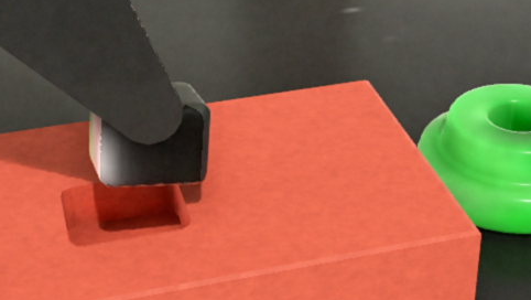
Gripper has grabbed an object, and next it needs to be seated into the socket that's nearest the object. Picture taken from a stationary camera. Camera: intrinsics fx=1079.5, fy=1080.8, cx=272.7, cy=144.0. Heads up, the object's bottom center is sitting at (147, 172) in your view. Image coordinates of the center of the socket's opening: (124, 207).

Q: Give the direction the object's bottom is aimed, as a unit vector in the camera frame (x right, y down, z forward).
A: [-0.07, 0.94, 0.32]

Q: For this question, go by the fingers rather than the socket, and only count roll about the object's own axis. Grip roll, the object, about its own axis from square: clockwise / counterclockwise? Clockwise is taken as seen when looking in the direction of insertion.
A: Counterclockwise

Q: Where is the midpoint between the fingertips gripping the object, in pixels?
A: (176, 119)

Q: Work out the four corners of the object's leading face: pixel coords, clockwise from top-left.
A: (87, 159), (188, 155), (209, 187), (101, 191)

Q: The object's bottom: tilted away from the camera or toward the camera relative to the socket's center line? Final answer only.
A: Toward

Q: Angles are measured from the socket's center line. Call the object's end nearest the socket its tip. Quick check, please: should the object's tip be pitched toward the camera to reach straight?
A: No

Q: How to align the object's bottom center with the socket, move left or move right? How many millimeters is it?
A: Left, 3.4 mm

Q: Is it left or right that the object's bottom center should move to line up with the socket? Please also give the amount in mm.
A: Left, 3.4 mm

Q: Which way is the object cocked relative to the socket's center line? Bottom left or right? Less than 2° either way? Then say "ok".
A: Left

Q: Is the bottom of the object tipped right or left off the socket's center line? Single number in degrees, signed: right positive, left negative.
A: -7

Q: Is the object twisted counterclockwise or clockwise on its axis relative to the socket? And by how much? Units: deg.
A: Counterclockwise, 2°

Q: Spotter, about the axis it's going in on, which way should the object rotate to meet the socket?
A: Clockwise
